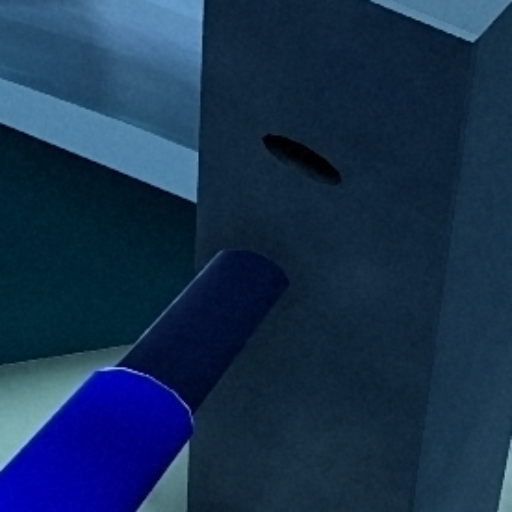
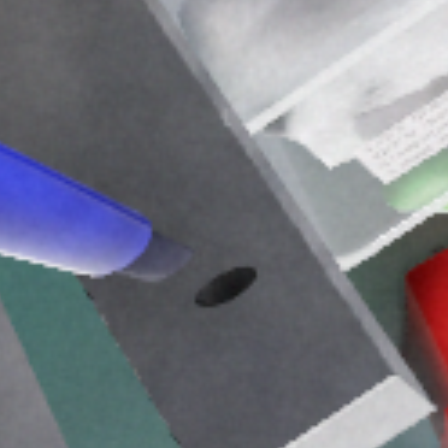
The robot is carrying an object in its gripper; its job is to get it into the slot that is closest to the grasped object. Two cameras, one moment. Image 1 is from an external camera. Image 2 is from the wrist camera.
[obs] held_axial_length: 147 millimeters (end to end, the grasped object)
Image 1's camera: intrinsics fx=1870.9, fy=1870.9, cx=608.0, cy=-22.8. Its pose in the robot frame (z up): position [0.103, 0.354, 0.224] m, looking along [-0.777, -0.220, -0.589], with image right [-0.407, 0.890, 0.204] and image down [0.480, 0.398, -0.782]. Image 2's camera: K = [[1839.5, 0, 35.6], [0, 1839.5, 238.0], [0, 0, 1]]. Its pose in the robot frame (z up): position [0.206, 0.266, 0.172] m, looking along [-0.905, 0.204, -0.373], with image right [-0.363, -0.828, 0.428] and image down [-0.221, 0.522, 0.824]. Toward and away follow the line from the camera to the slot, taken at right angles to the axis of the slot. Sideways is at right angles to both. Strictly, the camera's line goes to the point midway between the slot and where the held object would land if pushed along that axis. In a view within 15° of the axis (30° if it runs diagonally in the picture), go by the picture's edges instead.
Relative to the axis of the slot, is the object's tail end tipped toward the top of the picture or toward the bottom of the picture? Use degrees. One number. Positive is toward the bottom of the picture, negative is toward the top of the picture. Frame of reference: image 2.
5

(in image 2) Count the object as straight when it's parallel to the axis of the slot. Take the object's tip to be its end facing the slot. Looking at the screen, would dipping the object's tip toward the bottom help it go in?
Yes

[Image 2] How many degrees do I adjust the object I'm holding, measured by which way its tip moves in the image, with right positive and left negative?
-2°

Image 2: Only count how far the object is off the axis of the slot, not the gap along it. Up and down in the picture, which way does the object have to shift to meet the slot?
Down

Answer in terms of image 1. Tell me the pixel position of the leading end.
(265, 255)

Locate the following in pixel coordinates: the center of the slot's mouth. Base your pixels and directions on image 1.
(302, 159)

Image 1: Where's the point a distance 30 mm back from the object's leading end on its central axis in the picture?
(76, 482)

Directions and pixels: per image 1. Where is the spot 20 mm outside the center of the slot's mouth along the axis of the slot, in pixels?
(176, 290)

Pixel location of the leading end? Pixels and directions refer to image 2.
(174, 266)

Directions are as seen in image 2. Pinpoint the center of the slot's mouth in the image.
(225, 287)

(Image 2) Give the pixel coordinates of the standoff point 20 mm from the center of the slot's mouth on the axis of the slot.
(179, 252)

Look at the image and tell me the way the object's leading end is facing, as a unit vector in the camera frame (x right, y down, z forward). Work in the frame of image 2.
[0.39, 0.13, 0.91]

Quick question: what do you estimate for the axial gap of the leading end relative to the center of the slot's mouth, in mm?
10 mm

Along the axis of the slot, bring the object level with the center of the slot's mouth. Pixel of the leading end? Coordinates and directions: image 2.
(197, 283)

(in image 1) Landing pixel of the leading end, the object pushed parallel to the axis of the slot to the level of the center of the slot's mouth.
(325, 190)

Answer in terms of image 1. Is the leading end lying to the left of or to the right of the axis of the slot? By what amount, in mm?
right, 4 mm

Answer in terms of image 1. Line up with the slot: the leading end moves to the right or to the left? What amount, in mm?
left, 4 mm
